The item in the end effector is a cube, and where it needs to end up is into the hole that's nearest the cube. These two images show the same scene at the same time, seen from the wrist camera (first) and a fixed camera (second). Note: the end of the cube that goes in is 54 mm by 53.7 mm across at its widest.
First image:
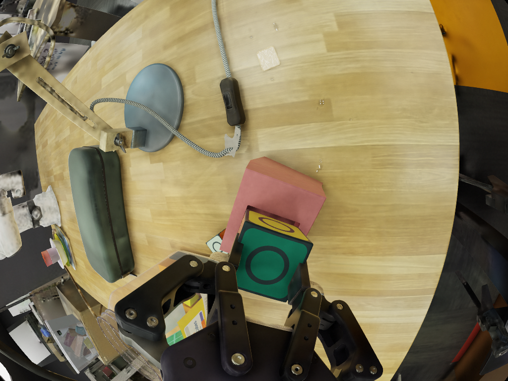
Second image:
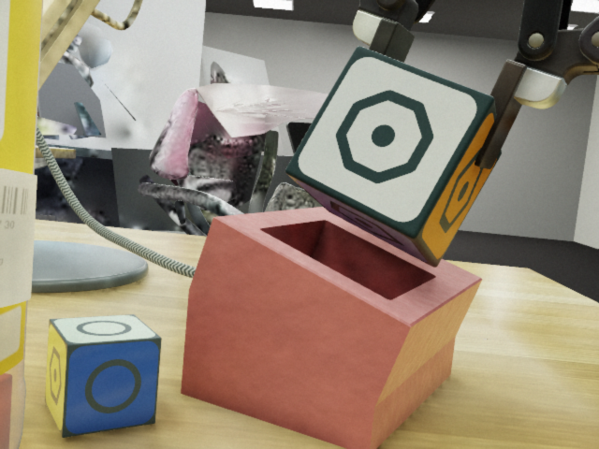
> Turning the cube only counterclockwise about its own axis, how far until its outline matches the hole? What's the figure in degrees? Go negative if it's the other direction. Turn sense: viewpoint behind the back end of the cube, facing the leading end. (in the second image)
1

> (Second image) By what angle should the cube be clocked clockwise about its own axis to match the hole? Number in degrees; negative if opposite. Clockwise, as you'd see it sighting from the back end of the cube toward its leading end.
-1
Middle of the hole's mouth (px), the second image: [352, 254]
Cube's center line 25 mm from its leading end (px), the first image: [264, 252]
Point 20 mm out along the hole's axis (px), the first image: [263, 247]
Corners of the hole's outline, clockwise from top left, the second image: [258, 228], [325, 219], [437, 276], [390, 300]
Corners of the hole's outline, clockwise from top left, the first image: [247, 204], [300, 223], [279, 262], [232, 246]

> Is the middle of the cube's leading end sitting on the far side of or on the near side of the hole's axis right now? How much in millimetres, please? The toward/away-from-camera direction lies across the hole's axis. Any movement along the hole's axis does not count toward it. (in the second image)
0.2 mm to the far side
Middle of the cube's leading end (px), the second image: [363, 223]
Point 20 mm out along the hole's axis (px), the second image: [372, 206]
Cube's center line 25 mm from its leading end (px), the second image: [396, 166]
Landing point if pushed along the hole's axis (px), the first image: [264, 236]
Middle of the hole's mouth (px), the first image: [265, 236]
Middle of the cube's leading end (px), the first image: [263, 243]

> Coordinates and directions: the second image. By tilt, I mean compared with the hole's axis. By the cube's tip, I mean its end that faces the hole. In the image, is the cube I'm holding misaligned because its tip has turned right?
No

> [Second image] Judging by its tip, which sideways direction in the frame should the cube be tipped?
Right

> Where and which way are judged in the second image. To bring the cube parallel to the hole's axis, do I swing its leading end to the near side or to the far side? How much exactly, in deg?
19° to the far side

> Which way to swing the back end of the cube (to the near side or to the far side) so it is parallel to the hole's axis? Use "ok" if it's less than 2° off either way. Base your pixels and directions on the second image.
Near side
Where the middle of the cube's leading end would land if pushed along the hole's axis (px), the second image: [351, 253]
